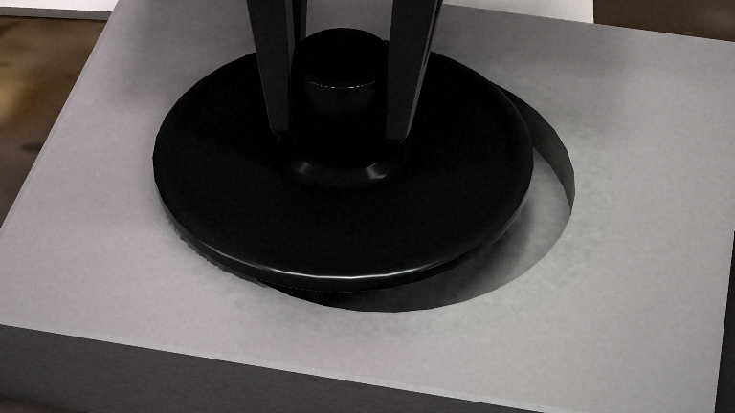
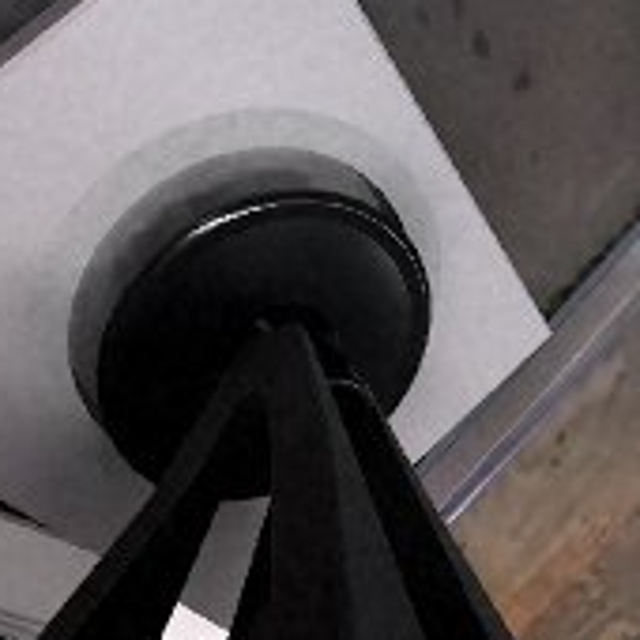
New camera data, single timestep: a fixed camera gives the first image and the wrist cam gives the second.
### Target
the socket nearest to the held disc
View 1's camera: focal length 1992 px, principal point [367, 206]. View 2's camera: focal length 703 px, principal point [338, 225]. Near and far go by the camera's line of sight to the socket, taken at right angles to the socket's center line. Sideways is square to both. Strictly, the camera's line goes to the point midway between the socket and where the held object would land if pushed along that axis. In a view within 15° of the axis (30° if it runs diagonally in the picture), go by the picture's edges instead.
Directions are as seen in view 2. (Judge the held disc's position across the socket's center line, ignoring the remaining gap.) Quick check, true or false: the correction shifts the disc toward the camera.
True

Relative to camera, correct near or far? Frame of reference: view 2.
Near
